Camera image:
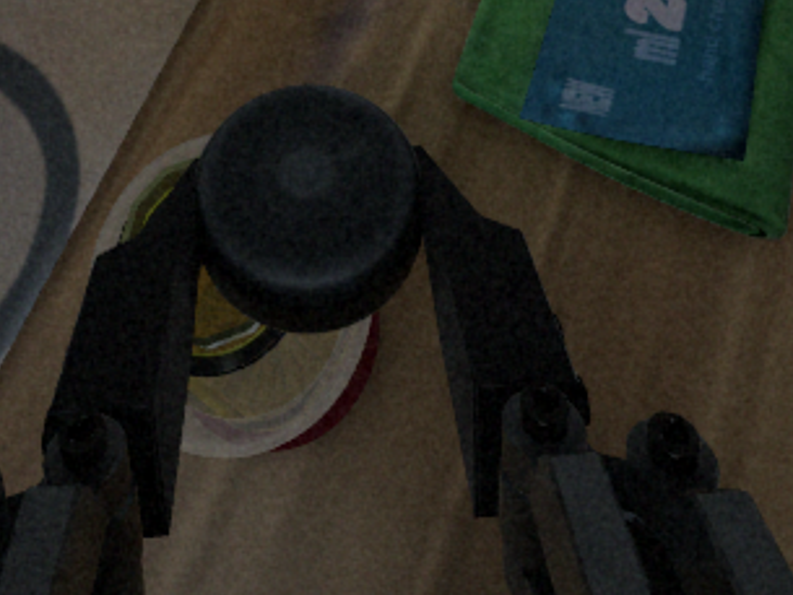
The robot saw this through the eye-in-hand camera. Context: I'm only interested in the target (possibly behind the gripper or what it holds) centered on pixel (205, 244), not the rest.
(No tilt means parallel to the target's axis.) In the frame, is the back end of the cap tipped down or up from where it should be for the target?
up
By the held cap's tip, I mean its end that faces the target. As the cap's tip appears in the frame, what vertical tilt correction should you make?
Tip tilted up
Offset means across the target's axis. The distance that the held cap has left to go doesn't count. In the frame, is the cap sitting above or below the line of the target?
Above
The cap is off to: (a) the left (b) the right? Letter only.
b
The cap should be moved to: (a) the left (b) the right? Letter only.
a
